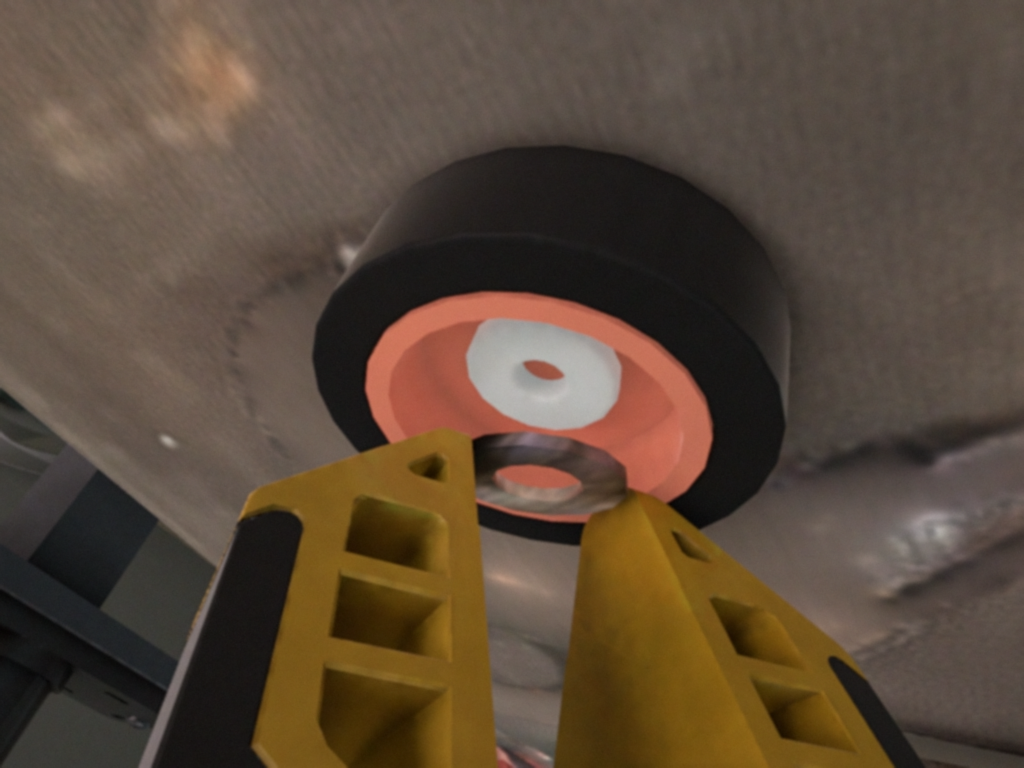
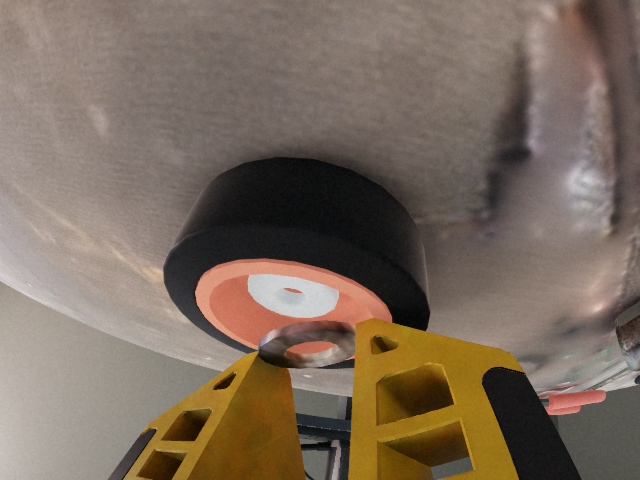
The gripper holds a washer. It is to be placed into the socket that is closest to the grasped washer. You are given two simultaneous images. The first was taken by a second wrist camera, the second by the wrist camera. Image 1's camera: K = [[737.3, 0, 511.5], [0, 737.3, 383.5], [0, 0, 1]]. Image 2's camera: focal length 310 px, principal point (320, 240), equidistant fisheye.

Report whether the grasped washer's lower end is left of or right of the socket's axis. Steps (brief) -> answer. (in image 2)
Leading end at (310, 344), socket at (290, 326)
Gap along the axis ≈ 4.1 mm
Pushed straight in, it lands at (312, 329)
Its miss has a component of 22.4 px right
Scale that way ≈ 3.98 px/mm
Offset = 22.4 / 3.98 = 5.6 mm
Final answer: right

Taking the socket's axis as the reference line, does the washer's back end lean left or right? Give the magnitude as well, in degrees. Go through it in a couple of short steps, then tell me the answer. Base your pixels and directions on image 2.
Leading end at (310, 344)
10 mm back along its center line: (315, 383)
If it were straight, that would be at (305, 382)
The difference has a component of 10.0 px right
At about 4.32 px/mm, that's 10.0 / 4.32 = 2.3 mm
Its back end leans asin(2.3 / 10) = 13° that way, so its leading end points left
Final answer: 13° right

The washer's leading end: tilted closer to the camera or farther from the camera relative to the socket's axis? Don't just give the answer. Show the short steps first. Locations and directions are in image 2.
Leading end at (310, 344)
10 mm back along its center line: (315, 383)
If it were straight, that would be at (305, 382)
The difference has a component of 0.3 px closer to the camera
At about 1.06 px/mm, that's 0.3 / 1.06 = 0.3 mm
Its back end leans asin(0.3 / 10) = 2° that way, so its leading end points farther from the camera
Final answer: farther
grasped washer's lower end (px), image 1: (539, 471)
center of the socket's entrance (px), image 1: (527, 426)
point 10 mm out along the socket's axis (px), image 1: (509, 481)
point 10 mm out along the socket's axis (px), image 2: (283, 363)
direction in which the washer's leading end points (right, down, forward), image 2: [-0.12, -0.75, 0.65]
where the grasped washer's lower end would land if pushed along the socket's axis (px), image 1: (545, 449)
